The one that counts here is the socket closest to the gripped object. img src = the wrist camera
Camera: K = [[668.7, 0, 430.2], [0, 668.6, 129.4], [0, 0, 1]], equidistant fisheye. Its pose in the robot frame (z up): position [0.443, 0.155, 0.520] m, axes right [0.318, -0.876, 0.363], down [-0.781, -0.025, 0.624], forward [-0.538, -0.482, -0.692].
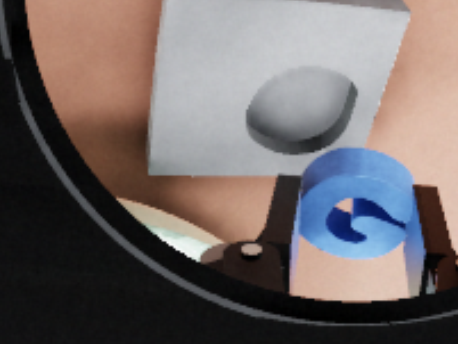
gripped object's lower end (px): (355, 188)
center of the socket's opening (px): (302, 111)
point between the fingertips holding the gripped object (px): (354, 212)
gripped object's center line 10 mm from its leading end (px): (355, 213)
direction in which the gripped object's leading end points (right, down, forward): [-0.07, -0.60, 0.79]
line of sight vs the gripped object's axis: 42°
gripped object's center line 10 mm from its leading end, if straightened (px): (366, 214)
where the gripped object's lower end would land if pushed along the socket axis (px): (324, 113)
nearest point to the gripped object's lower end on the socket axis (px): (331, 187)
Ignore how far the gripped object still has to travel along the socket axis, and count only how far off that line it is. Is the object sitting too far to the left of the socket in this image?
No
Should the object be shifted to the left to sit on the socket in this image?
Yes
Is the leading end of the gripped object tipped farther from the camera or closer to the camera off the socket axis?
farther
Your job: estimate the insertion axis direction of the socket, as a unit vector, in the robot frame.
[0.00, 0.00, -1.00]
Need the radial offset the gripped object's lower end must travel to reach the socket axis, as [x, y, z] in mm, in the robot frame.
[0.4, 7.4, 0.0]
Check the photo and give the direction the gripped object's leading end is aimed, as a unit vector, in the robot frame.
[0.02, -0.31, -0.95]
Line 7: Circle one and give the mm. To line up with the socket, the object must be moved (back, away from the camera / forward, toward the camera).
Forward, toward the camera, 4 mm
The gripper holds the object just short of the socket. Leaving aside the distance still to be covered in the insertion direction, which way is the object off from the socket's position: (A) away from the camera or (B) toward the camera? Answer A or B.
A
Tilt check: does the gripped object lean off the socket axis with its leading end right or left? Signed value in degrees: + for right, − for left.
+16
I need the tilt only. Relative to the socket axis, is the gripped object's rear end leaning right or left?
left
